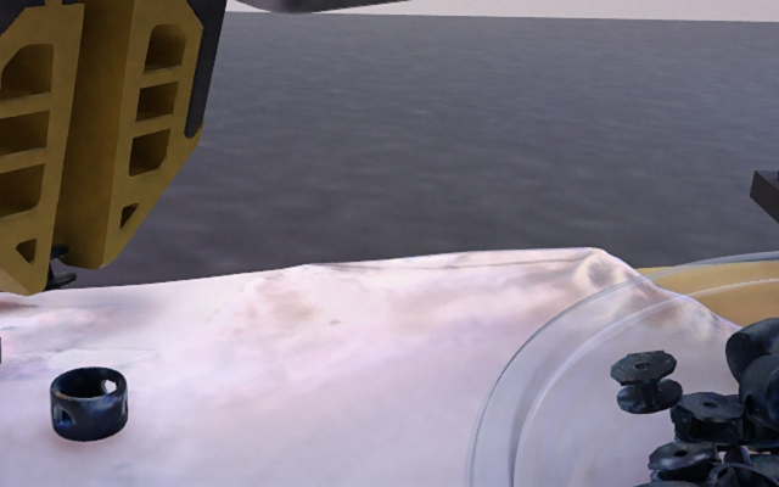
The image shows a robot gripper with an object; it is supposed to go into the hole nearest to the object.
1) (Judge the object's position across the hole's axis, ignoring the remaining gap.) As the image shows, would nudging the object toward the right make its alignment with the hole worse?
No
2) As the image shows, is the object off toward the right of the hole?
No
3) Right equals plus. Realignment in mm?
7.7 mm
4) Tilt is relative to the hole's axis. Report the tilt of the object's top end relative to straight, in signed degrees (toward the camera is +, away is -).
-12°
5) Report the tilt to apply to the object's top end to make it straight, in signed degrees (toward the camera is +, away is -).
+12°
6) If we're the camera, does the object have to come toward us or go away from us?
toward us
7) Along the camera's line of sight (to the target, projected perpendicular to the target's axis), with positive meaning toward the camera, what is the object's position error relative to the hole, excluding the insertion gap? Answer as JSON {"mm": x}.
{"mm": -4.5}
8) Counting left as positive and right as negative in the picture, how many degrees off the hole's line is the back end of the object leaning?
10°
